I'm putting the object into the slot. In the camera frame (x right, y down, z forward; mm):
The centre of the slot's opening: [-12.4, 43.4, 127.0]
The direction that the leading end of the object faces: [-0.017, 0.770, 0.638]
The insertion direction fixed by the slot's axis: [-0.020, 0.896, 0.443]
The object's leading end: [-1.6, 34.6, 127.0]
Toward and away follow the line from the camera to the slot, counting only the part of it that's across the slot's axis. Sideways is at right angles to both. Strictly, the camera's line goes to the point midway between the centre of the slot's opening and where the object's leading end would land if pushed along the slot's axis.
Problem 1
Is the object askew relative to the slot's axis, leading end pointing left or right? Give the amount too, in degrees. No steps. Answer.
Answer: right, 0.8 degrees

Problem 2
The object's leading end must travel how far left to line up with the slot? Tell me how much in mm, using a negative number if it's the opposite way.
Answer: 10.8

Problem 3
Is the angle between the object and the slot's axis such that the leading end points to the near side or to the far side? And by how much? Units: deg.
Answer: far side, 13.3 degrees

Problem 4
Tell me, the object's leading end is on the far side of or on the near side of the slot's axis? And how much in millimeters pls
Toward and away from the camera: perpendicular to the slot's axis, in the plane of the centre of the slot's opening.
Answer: far side, 3.3 mm
